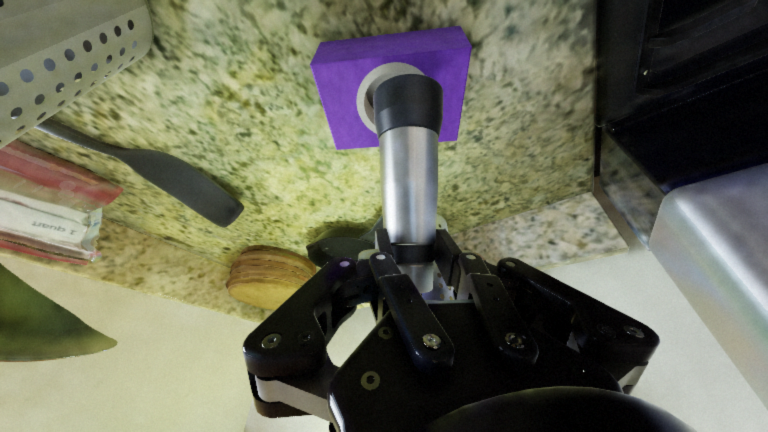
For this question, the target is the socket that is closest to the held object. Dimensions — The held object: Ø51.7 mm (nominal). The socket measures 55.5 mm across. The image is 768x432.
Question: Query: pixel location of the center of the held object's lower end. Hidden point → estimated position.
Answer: (407, 96)
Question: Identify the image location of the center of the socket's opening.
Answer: (395, 104)
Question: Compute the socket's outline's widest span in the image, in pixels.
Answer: 63 px
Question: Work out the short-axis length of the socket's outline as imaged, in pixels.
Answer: 60 px
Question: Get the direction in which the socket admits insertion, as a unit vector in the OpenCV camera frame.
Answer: [0.01, -0.79, 0.61]
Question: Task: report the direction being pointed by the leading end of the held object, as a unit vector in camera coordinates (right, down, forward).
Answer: [0.00, -0.99, 0.10]
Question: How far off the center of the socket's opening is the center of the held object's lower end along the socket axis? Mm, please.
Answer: 29.5 mm
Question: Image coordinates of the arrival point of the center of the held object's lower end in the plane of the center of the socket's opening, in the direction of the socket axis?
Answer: (406, 78)
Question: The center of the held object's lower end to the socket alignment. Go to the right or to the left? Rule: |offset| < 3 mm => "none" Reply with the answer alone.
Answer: Left
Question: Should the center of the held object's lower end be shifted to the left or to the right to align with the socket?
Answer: Left
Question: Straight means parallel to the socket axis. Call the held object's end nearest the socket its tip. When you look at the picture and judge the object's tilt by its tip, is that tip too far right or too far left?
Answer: The tip is too far right.
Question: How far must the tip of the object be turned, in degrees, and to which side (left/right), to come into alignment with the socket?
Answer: 2 degrees, left
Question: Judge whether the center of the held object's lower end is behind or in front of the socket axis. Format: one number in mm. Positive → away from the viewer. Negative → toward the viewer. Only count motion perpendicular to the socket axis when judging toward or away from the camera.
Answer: -21.6
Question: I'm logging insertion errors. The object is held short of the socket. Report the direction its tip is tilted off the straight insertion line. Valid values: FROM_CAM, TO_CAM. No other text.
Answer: TO_CAM
